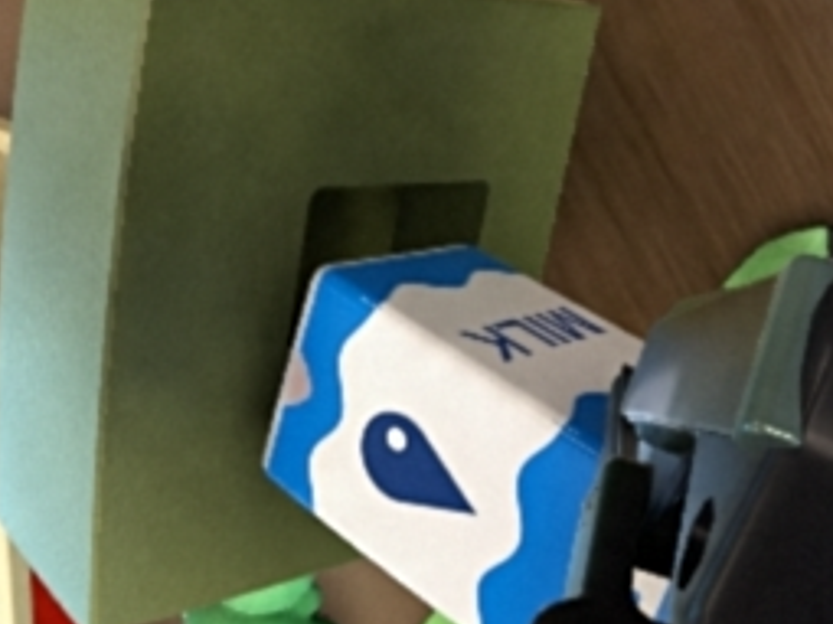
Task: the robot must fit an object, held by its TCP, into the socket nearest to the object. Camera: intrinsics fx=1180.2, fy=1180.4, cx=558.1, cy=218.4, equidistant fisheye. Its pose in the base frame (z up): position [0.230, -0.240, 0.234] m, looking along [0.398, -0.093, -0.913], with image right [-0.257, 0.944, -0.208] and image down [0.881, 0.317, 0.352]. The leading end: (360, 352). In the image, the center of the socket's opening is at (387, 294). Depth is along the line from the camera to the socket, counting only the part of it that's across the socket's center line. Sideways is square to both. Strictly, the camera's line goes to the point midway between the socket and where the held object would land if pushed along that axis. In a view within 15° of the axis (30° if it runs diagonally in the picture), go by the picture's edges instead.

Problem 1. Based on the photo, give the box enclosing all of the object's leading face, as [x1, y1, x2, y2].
[254, 241, 459, 470]

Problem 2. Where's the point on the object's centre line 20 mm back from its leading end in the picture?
(447, 411)

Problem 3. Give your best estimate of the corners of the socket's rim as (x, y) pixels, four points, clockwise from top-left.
(311, 188), (491, 179), (450, 382), (277, 417)

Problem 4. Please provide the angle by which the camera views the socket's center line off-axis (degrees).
47

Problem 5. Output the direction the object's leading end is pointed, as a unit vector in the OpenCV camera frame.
[-0.78, -0.41, 0.47]

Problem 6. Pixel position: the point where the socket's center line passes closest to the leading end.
(403, 304)

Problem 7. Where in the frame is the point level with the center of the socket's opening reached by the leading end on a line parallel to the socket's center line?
(344, 342)

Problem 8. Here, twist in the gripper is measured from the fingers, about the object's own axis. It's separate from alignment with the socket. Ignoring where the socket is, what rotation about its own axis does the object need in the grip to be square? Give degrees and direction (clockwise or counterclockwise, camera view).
2° clockwise

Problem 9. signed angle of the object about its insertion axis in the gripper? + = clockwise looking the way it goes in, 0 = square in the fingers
-2°

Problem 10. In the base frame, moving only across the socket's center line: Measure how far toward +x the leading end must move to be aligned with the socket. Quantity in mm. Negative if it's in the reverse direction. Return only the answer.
-7

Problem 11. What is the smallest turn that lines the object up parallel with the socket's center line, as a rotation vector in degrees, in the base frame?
[8, -3, 6]

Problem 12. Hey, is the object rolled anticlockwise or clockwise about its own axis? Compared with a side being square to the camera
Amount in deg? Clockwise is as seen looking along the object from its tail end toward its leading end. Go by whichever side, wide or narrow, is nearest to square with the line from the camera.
31° anticlockwise

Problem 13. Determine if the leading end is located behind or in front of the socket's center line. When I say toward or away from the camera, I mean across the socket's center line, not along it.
in front

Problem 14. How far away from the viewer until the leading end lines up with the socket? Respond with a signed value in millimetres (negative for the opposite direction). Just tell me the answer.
3

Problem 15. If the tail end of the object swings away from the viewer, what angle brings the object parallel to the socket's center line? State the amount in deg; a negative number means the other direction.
-10

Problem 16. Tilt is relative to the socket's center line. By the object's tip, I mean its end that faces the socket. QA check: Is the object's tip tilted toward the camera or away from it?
The tip is tilted 10° toward the camera.

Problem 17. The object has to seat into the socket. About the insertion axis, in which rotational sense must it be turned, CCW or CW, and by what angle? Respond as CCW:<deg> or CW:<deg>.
CCW:2

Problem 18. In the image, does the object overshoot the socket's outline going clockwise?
Yes.

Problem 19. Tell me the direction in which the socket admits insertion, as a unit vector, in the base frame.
[0.14, -0.84, -0.52]
